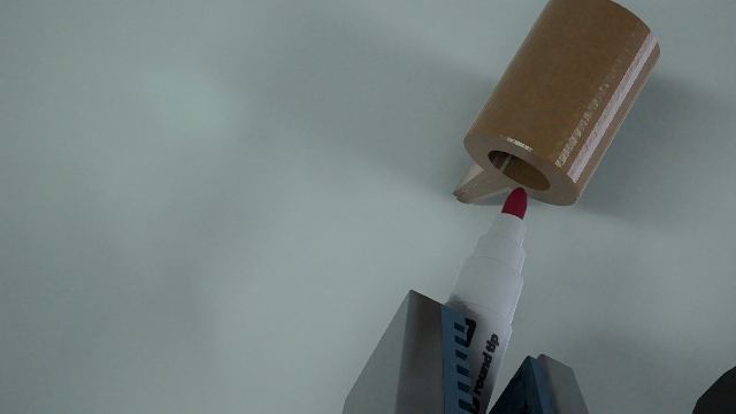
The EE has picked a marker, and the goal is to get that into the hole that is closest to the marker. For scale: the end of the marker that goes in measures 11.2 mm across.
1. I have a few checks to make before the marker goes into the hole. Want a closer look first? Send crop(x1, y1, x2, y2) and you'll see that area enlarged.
crop(400, 80, 730, 410)
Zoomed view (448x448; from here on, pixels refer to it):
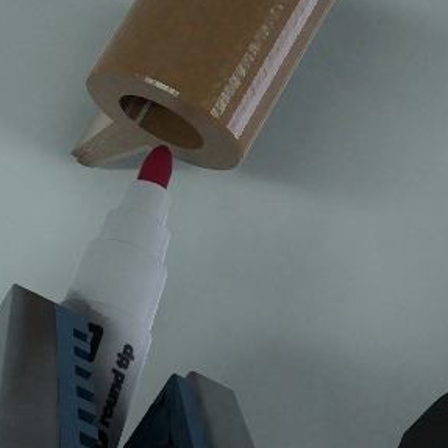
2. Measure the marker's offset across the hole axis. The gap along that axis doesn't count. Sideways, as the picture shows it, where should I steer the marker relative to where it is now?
Further left
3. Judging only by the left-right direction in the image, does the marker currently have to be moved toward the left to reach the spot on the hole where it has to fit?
Yes
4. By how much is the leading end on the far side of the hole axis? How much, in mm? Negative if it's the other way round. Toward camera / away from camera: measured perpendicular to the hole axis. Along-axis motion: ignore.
-0.3
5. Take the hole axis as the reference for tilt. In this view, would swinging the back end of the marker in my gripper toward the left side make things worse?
No
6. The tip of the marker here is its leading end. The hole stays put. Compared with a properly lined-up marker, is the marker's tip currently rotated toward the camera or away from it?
The tip is rotated 14° away from the camera.
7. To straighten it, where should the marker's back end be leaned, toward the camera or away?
It should be leaned away from the camera.
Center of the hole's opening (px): (160, 122)
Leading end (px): (164, 146)
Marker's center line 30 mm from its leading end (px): (96, 345)
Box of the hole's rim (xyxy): [119, 94, 203, 149]
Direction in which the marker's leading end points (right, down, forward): [0.37, -0.83, 0.43]
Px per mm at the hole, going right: 7.4
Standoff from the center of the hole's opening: 2.8 mm
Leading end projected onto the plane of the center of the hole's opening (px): (174, 129)
